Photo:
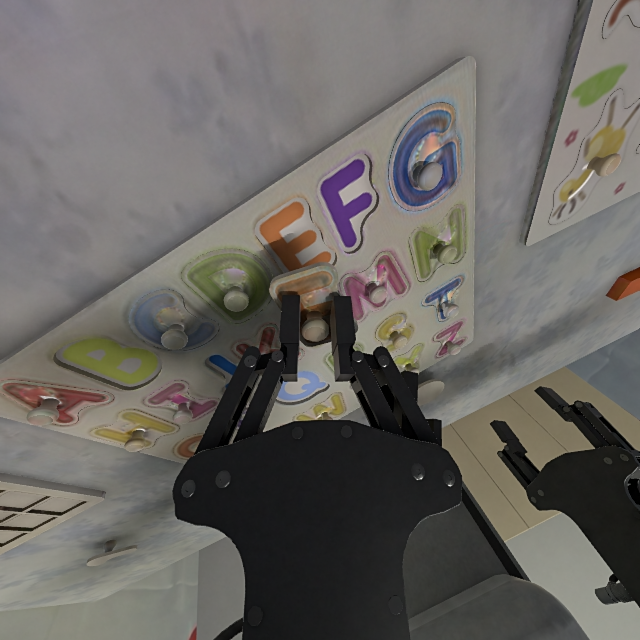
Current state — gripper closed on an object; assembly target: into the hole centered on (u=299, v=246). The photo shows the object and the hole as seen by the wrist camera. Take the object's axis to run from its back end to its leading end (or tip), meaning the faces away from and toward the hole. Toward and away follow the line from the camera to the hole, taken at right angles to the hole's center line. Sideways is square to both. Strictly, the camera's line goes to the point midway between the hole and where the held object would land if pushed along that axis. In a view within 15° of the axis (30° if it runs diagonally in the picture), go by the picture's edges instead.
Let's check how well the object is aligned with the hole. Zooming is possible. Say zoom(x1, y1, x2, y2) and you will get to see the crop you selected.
zoom(150, 170, 400, 420)
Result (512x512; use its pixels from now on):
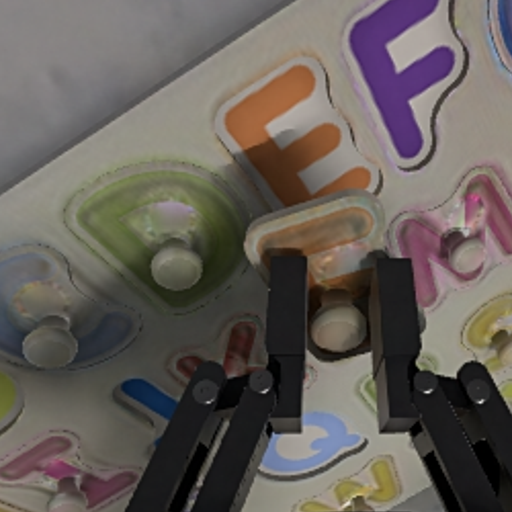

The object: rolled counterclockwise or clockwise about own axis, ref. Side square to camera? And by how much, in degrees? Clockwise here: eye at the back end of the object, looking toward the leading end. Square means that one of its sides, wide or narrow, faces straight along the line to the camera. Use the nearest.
Counterclockwise, 18°

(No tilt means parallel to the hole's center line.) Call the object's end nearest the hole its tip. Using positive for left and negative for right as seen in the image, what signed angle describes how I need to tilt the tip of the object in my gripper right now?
15°

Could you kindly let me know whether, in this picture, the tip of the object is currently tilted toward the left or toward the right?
The tip is tilted toward the right.

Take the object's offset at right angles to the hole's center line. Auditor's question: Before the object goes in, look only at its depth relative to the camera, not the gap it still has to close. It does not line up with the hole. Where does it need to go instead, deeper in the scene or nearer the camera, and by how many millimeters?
Nearer the camera, 13.0 mm

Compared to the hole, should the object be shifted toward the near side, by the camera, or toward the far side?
Toward the near side, 13.0 mm.

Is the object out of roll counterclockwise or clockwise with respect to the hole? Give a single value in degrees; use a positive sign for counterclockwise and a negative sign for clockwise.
-8

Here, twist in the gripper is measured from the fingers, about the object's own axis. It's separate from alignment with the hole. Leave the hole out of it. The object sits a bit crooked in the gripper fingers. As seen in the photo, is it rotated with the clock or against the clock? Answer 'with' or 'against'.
against

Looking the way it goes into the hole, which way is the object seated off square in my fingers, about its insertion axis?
Counterclockwise
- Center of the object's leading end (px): (342, 281)
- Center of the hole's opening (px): (306, 157)
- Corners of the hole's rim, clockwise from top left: (201, 119), (310, 40), (391, 188), (302, 248)
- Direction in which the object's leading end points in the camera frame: [-0.05, -0.69, 0.73]
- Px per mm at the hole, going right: 3.8
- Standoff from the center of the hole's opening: 35.6 mm
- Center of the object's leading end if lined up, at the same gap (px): (349, 223)
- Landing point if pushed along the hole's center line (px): (303, 209)
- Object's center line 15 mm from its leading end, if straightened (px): (363, 322)
